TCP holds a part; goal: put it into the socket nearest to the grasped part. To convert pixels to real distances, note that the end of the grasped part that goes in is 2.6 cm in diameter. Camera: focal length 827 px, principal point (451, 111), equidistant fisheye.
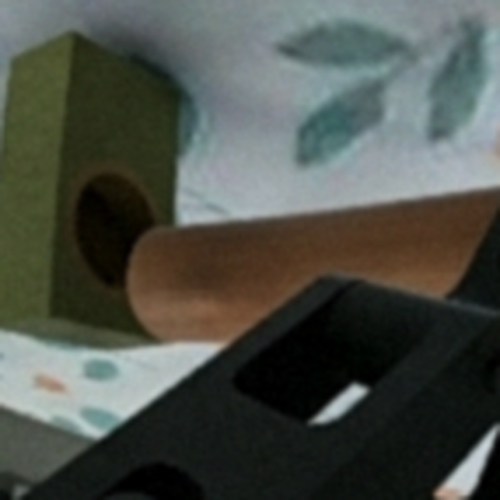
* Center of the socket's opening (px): (118, 231)
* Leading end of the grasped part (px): (164, 284)
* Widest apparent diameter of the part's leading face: 112 px
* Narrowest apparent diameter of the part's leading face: 78 px
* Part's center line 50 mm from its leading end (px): (344, 271)
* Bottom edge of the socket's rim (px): (131, 289)
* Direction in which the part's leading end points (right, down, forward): [-0.89, 0.17, 0.43]
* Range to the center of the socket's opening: 21.0 cm
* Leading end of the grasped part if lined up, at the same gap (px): (171, 218)
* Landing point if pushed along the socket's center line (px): (109, 293)
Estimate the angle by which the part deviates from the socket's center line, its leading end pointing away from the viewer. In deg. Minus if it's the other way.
+4.9
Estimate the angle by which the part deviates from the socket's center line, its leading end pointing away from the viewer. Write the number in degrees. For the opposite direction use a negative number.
+4.9
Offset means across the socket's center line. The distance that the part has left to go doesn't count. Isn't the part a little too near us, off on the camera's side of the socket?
Yes
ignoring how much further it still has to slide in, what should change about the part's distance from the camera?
make it farther
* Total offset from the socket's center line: 16.4 mm
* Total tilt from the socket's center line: 6.6 degrees
